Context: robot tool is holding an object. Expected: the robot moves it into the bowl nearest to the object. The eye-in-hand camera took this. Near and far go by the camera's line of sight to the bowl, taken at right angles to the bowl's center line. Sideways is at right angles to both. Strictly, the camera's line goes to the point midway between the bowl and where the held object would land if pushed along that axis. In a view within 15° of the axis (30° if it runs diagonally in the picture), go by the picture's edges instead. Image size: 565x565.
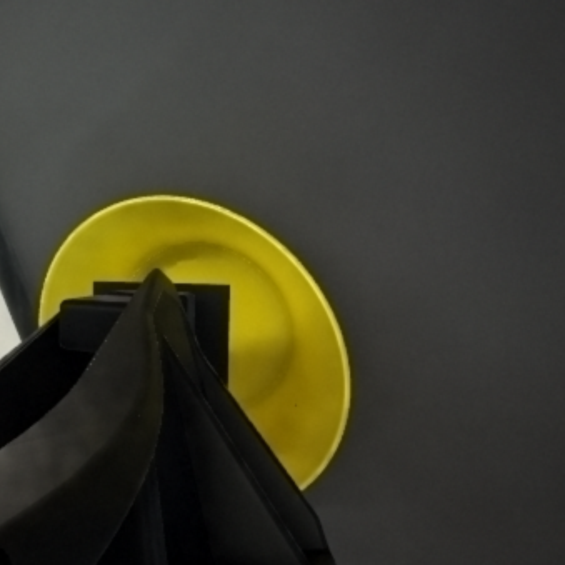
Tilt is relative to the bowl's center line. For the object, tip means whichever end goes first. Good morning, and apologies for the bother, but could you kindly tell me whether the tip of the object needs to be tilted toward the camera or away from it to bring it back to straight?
Toward
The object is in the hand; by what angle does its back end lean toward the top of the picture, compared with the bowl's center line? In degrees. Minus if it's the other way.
2
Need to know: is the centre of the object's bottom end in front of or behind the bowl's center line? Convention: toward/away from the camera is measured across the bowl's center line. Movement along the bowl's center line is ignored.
in front
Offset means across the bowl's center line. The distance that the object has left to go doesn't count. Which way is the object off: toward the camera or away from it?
Toward the camera, 24 mm.
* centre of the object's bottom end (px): (156, 365)
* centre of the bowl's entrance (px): (157, 362)
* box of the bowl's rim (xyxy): [40, 199, 344, 511]
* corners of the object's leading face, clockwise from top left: (94, 281), (230, 284), (226, 462), (94, 432)
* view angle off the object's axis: 24 degrees
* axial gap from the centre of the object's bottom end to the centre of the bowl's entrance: 35 mm
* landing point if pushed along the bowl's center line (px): (187, 338)
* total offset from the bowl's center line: 24 mm
